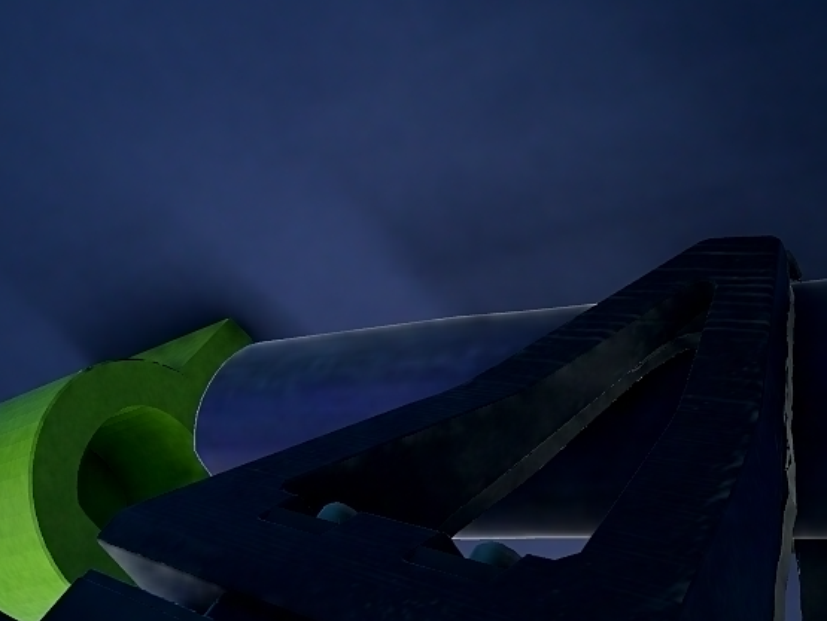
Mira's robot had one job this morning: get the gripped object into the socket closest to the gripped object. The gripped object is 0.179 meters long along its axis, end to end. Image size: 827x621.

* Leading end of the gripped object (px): (263, 438)
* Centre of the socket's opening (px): (150, 489)
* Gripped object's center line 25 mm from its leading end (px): (369, 432)
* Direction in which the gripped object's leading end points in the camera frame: [-0.75, 0.07, 0.65]
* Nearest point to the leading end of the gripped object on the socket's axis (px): (283, 453)
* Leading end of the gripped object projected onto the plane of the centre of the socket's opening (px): (131, 475)
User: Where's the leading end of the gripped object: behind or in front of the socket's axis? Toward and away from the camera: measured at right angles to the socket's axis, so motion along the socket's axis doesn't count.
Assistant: In front
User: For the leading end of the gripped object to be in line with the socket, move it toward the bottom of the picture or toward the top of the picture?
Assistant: Down
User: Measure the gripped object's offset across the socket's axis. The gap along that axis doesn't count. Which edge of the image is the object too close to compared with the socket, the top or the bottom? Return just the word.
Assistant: top
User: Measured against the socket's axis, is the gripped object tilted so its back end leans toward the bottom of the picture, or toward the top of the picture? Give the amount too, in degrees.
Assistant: 9 degrees down
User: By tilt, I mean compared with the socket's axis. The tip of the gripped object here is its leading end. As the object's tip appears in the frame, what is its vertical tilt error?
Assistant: Tip tilted up
